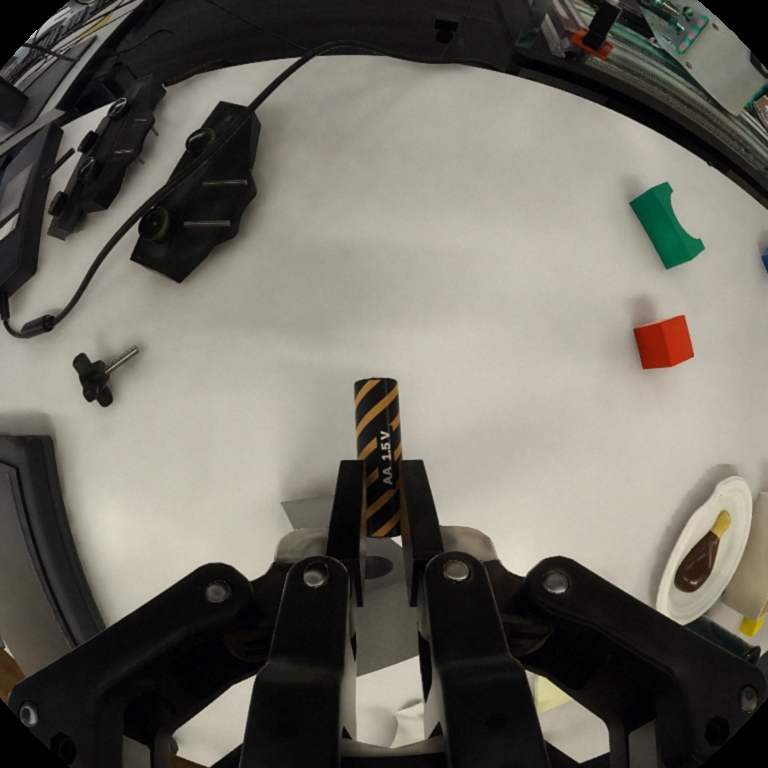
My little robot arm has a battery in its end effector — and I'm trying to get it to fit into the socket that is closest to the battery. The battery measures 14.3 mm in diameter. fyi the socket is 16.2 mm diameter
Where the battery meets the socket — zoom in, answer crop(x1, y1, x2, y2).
crop(230, 400, 520, 690)
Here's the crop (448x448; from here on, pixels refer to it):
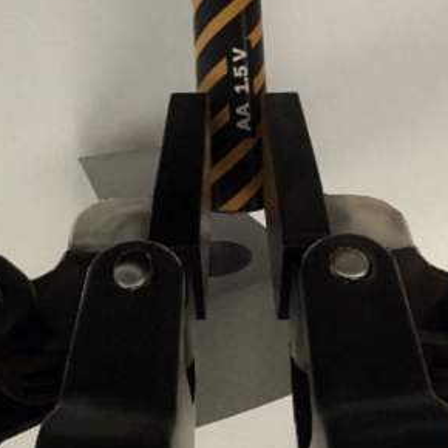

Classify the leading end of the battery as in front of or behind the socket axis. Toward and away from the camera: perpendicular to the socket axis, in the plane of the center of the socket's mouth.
in front

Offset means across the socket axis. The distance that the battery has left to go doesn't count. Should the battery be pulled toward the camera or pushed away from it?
pushed

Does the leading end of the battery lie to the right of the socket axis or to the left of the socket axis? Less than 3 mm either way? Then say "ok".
right

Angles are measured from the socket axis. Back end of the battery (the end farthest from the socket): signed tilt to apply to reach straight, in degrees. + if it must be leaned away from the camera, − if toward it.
-11°

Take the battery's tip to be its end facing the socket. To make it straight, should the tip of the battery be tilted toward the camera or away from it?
The tip should be tilted 11° away from the camera.

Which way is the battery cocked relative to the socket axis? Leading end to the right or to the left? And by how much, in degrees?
1° left
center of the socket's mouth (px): (215, 257)
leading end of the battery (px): (238, 206)
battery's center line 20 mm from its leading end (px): (232, 110)
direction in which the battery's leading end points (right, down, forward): [0.06, 0.98, -0.19]
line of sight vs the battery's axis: 76°

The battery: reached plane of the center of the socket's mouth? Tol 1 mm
no
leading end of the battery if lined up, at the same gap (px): (210, 203)
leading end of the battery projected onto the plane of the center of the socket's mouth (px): (242, 261)
